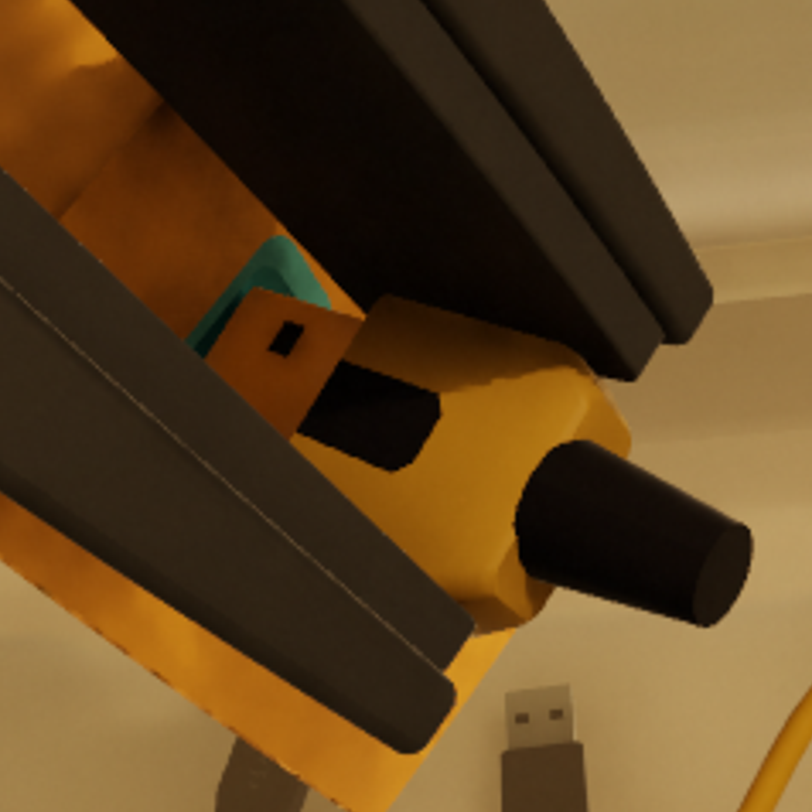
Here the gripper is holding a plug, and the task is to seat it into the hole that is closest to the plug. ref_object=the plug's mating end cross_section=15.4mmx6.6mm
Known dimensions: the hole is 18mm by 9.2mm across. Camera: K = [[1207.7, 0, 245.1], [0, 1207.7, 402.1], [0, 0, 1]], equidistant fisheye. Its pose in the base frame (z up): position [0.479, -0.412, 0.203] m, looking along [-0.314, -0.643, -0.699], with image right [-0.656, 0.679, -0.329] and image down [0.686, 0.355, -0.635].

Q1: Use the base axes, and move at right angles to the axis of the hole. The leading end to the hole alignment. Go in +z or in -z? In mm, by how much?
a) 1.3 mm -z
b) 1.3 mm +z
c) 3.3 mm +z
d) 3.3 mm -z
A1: d
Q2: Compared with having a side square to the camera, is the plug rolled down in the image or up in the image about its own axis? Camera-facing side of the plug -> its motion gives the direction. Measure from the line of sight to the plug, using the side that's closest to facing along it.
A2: up
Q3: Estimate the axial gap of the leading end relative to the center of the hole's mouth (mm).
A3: 2.6 mm
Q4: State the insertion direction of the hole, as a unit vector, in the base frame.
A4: [0.00, -1.00, 0.00]
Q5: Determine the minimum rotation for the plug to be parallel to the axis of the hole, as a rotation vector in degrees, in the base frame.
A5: [-9, 0, 1]
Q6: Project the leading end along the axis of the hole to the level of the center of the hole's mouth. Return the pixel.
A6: (199, 360)
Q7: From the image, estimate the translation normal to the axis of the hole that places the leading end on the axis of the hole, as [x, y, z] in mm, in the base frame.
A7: [-0.3, 0.0, -3.3]
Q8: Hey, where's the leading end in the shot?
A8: (224, 373)
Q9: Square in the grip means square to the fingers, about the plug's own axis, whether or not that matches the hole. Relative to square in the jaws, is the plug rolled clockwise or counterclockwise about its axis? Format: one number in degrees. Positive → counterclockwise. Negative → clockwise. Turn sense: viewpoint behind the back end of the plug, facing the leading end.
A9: 6
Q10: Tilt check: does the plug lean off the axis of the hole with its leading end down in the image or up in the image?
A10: down
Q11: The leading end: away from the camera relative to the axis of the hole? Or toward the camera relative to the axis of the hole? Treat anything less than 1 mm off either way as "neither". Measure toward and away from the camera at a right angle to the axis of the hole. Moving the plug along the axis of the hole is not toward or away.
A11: toward
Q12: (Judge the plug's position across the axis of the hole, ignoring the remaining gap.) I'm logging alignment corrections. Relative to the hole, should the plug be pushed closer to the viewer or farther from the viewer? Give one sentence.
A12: It should be pushed farther from the viewer.
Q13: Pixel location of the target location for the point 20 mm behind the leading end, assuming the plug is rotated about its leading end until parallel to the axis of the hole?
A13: (455, 490)
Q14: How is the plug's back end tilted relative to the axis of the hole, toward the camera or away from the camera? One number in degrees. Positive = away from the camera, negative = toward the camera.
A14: -9
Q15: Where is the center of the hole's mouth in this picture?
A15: (219, 388)
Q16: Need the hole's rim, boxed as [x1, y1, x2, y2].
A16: [108, 255, 317, 517]
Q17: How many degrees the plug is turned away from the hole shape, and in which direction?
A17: 7° counterclockwise
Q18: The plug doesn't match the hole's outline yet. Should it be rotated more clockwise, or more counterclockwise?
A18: It should be rotated more clockwise.
